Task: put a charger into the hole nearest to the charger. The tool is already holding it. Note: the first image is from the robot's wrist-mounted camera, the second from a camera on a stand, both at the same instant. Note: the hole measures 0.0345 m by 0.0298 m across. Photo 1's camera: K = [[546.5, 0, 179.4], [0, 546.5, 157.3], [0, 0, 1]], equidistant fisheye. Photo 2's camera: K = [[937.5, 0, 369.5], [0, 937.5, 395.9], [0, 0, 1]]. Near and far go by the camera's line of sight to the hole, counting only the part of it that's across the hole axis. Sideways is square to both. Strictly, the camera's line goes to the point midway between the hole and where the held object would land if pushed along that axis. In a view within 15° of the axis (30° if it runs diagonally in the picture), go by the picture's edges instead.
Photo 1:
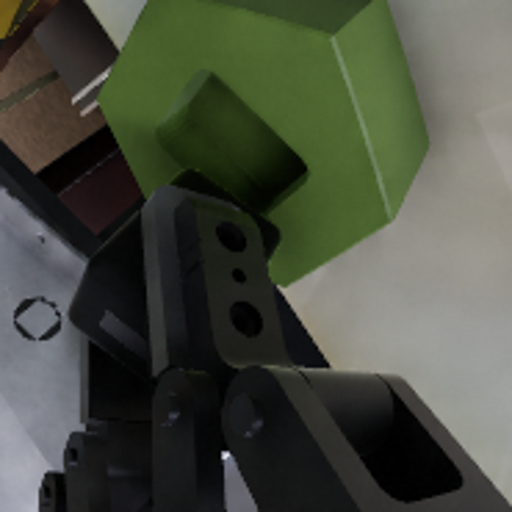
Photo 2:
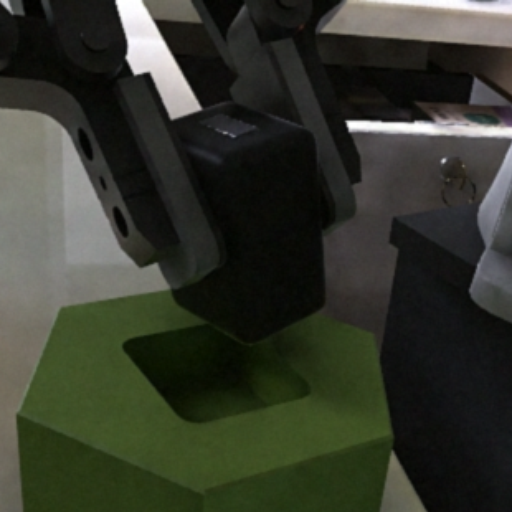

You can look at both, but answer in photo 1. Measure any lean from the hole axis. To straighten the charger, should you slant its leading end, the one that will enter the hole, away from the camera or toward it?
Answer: toward
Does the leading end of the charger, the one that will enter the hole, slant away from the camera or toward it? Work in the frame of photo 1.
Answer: away
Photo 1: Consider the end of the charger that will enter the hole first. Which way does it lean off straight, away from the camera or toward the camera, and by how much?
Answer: Away from the camera, 10.2°
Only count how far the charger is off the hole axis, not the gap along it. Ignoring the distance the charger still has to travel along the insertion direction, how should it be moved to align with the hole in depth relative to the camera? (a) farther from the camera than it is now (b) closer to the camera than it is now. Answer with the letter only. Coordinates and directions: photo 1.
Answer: b
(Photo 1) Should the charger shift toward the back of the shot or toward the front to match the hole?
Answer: Toward the front
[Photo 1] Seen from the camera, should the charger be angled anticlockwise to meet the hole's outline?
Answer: No
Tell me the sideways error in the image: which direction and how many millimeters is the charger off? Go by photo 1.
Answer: Right, 11 mm
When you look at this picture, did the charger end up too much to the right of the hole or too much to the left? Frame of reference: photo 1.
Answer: right
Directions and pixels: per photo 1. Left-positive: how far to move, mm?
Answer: 11 mm
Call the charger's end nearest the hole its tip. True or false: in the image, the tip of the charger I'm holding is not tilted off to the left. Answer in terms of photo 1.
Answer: False
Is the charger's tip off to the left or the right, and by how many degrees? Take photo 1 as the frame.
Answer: The left, 2.6°
